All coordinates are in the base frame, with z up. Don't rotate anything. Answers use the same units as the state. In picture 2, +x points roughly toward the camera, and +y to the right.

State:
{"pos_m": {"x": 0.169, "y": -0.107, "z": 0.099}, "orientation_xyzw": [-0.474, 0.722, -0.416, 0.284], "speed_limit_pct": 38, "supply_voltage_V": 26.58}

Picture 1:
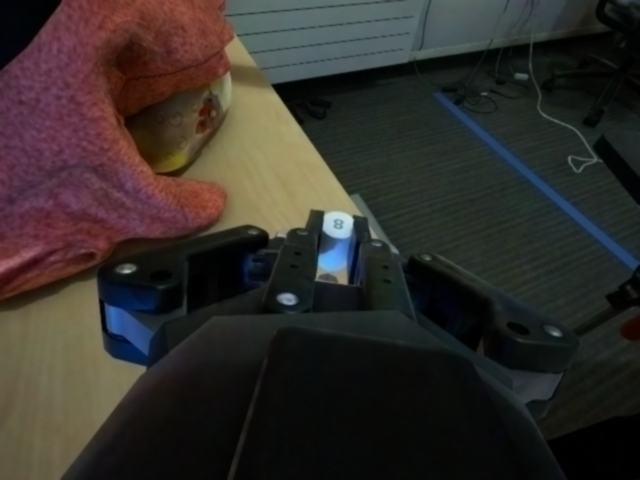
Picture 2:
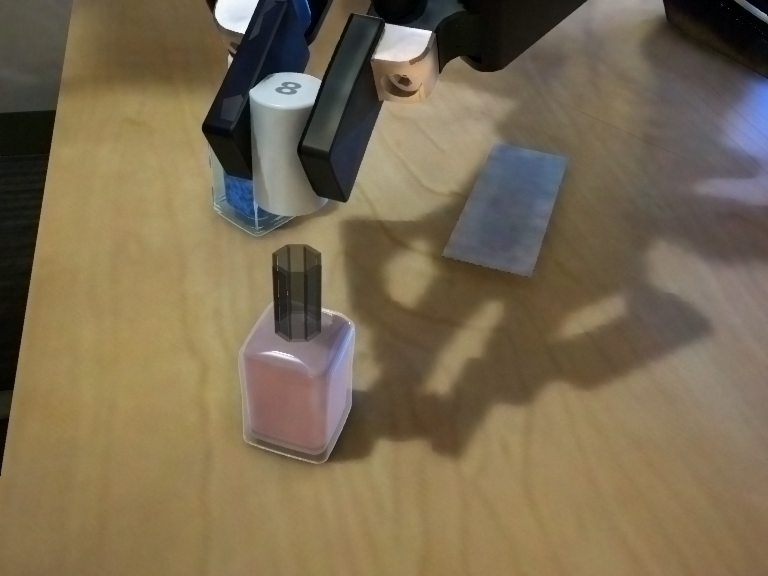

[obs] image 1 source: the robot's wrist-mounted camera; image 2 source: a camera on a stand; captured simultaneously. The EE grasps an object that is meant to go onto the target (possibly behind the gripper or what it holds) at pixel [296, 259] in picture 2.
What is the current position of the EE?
{"x": 0.169, "y": -0.107, "z": 0.099}
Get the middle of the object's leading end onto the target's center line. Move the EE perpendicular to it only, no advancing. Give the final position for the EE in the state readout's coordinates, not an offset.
{"x": 0.166, "y": -0.106, "z": 0.099}
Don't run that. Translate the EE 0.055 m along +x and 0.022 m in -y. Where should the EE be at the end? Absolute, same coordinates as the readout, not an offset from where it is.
{"x": 0.224, "y": -0.129, "z": 0.099}
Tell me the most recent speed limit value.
38%
